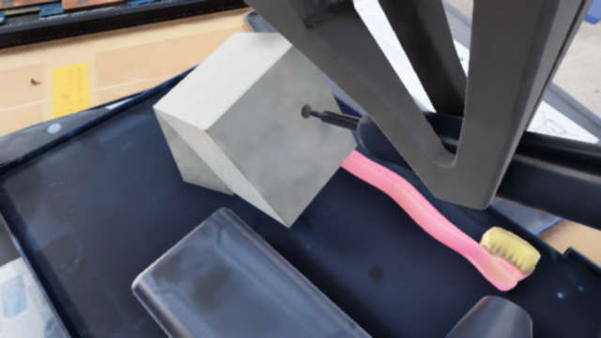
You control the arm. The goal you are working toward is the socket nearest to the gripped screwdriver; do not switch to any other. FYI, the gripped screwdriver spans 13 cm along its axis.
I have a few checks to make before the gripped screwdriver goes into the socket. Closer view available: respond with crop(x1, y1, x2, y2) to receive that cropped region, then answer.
crop(260, 70, 360, 170)
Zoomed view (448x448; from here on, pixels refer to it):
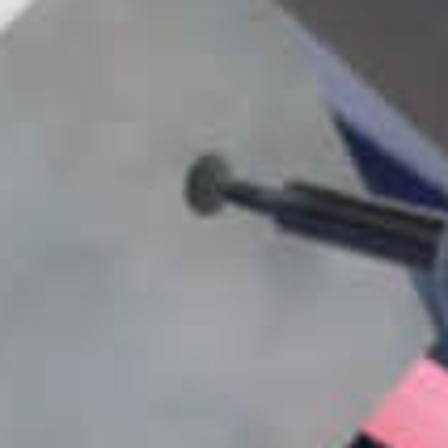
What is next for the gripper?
It's lined up and straight, so push it straight in.
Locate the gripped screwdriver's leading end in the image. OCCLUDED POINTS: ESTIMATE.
(216, 187)
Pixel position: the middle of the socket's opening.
(209, 184)
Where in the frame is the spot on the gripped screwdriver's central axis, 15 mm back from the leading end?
(335, 218)
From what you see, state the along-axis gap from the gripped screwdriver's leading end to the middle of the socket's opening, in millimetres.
1.1
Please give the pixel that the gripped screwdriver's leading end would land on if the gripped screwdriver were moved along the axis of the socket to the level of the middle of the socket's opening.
(209, 185)
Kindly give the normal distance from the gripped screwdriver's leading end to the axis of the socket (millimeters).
0.1
